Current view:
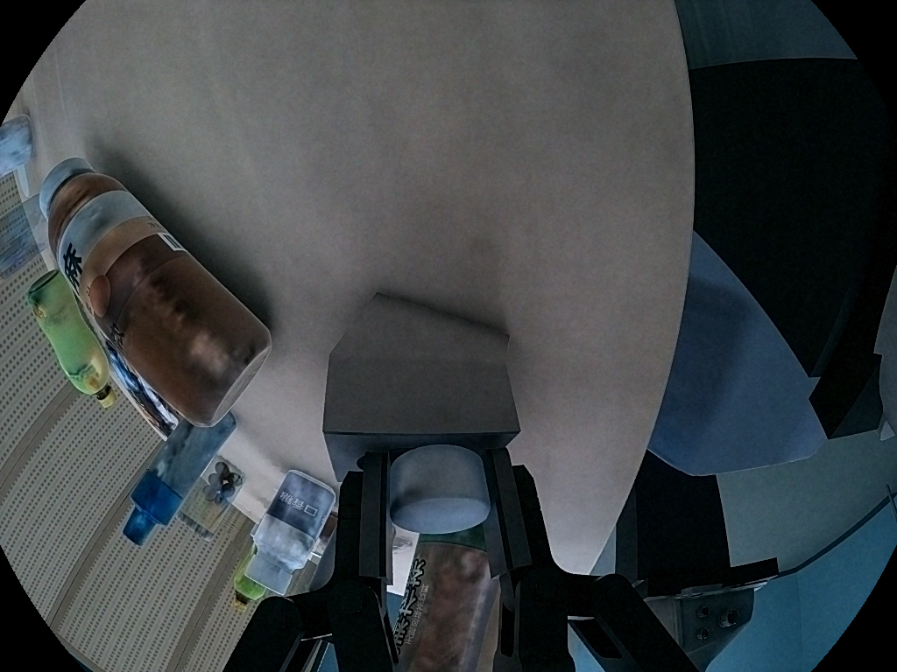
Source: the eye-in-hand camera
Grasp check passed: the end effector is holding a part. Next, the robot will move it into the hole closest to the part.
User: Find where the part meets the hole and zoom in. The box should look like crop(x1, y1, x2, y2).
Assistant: crop(220, 340, 540, 660)
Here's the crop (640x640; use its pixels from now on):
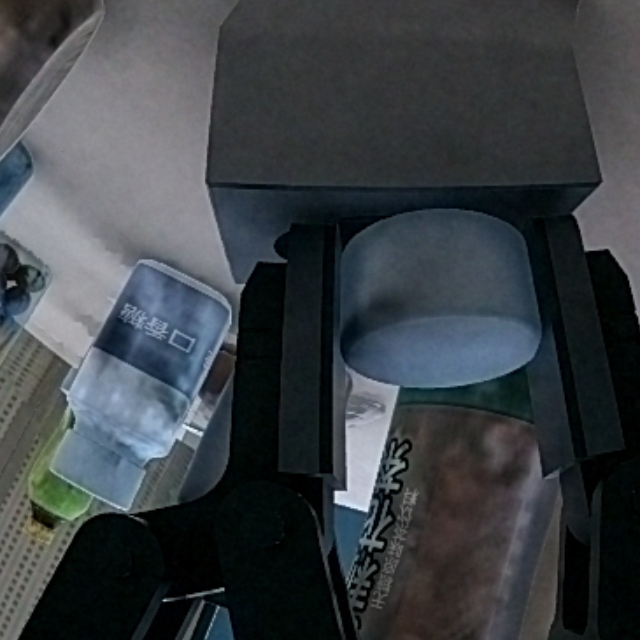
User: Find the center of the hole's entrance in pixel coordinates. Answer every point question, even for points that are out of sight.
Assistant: (372, 248)
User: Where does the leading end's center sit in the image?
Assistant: (434, 258)
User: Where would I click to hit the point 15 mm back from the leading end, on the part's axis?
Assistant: (442, 343)
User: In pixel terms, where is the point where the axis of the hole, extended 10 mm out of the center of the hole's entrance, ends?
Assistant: (376, 304)
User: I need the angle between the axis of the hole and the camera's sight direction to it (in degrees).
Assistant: 73 deg
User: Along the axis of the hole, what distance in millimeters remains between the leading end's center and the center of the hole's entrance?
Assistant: 4.5 mm
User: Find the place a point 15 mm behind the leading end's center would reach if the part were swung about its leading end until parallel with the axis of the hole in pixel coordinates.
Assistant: (444, 350)
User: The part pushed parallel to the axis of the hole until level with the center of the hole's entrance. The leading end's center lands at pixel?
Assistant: (432, 231)
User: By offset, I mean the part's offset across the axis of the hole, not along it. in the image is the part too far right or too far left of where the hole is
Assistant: too far right
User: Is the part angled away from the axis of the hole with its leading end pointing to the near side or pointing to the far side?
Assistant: far side
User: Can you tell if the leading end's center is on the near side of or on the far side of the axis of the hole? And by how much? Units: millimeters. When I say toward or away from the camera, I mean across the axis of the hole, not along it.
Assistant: near side, 6.9 mm
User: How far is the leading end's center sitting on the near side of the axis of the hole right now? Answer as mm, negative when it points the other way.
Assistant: 6.9
